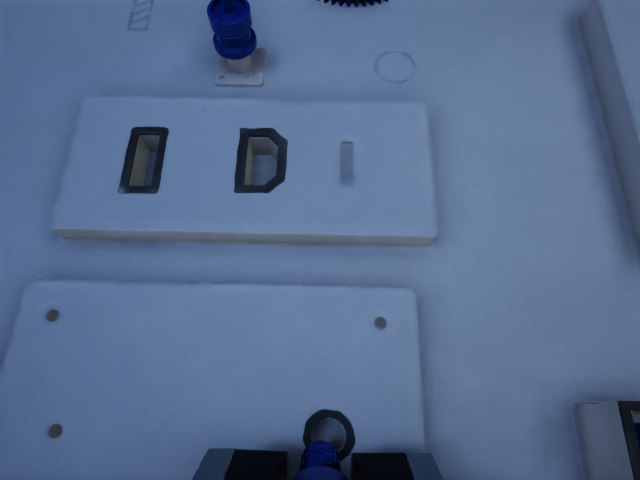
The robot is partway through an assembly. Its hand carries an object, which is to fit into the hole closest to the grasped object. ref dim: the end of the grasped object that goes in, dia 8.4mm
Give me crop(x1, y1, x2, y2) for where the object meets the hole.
crop(280, 380, 380, 480)
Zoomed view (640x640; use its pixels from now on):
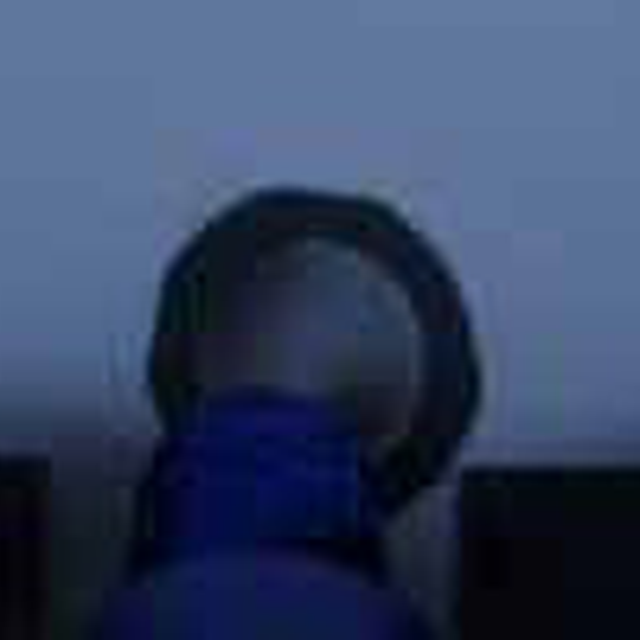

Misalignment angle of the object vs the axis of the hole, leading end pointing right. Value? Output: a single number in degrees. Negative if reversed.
1.6

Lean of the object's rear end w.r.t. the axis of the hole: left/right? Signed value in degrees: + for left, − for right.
1.6

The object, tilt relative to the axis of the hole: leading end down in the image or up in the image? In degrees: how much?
16.8 degrees up

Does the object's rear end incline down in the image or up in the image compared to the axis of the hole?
Down

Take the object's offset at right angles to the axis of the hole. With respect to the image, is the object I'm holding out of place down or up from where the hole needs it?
down

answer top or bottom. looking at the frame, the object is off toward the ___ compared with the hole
bottom

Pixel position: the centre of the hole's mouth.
(312, 360)

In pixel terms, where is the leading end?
(258, 505)

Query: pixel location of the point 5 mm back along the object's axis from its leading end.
(254, 565)

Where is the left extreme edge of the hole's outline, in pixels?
(198, 360)

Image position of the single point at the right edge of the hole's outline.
(425, 360)

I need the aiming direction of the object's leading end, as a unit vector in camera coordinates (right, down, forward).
[0.03, 0.09, 1.00]

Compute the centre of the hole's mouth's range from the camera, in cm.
12.4 cm

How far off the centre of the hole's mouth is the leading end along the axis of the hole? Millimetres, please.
Can't tell exactly when looking along the axis: probably 10 to 23 mm. A side view would settle it.

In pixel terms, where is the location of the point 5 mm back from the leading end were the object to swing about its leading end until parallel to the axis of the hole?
(258, 516)

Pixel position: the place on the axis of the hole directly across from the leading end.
(320, 369)

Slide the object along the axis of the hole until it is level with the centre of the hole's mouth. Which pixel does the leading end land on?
(258, 480)
